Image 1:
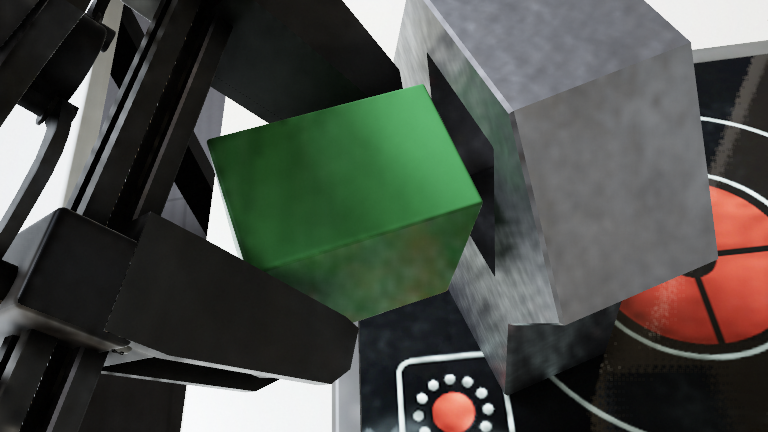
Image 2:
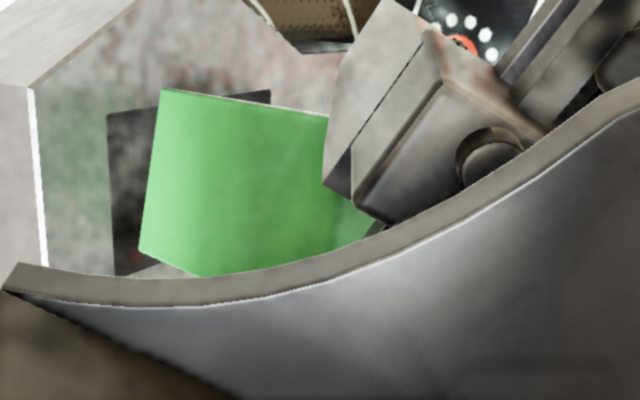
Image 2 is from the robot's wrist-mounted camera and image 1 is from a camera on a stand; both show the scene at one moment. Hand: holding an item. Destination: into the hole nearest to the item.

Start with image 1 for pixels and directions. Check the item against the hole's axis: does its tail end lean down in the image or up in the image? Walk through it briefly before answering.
Leading end at (437, 195)
30 mm back along its center line: (286, 241)
If it were straight, that would be at (290, 254)
The difference has a component of 13.5 px up in the image
At about 5.43 px/mm, that's 13.5 / 5.43 = 2.5 mm
Its tail end leans asin(2.5 / 30) = 5° that way, so its leading end points down in the image
Final answer: Up

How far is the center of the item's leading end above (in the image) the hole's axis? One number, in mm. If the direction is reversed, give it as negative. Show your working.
Leading end at (437, 195), hole at (462, 170)
Gap along the axis ≈ 5.7 mm
Pushed straight in, it lands at (464, 184)
Its miss has a component of 13.5 px down in the image
Scale that way ≈ 5.25 px/mm
Offset = 13.5 / 5.25 = 2.6 mm
Final answer: -2.6

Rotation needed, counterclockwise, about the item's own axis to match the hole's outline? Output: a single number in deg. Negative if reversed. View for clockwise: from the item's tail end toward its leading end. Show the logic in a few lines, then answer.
Across its leading end, its midline runs from (412, 143) to (464, 252)
Matched to the hole, that would run from (411, 151) to (466, 244)
So it's rolled about 12° clockwise
Final answer: +12

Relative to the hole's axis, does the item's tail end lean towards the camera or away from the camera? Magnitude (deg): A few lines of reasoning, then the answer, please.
If it were straight, the item would be seen about 78° from end-on
It's seen about 72° from end-on
Its tail end leans 78 - 72 = 6° towards the camera, so its leading end points away from the camera
Final answer: 6° towards

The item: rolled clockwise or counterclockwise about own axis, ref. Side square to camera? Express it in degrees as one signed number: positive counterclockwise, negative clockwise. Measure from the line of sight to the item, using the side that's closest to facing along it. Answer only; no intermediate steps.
+26

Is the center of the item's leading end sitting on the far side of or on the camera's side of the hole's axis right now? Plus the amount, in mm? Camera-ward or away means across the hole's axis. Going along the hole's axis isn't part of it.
3.0 mm to the far side
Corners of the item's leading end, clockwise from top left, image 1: (423, 82), (484, 202), (448, 291), (402, 190)
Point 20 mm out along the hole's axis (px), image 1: (364, 209)
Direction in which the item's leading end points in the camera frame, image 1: [0.93, -0.28, 0.23]
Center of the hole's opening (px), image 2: (199, 175)
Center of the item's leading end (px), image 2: (240, 175)
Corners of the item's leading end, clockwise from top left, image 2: (159, 86), (325, 113), (303, 245), (136, 251)
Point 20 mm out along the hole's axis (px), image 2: (292, 196)
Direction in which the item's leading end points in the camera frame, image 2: [-0.73, -0.21, 0.66]
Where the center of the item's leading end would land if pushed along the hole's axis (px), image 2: (215, 170)
